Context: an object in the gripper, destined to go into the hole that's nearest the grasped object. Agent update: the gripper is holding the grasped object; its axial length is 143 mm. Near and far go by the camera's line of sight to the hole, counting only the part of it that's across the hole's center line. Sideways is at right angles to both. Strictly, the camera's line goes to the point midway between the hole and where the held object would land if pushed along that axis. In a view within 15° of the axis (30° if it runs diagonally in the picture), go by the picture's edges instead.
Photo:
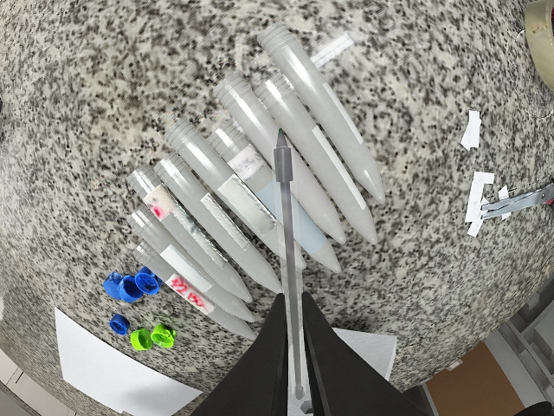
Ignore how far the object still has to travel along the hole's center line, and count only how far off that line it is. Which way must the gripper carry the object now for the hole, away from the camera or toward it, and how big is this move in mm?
Toward the camera, 4.0 mm.
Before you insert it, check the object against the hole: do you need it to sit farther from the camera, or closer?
Closer
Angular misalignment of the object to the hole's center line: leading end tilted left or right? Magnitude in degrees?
12.5° left
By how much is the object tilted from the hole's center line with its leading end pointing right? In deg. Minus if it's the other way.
-12.5
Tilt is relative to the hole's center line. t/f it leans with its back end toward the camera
false
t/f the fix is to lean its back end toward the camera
true
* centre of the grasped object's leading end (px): (299, 395)
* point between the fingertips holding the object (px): (293, 301)
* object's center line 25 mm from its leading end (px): (297, 372)
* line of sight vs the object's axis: 31.5°
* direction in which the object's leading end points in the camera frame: [0.08, 0.96, 0.27]
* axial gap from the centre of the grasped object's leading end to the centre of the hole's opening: 13.9 mm
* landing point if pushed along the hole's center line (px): (303, 403)
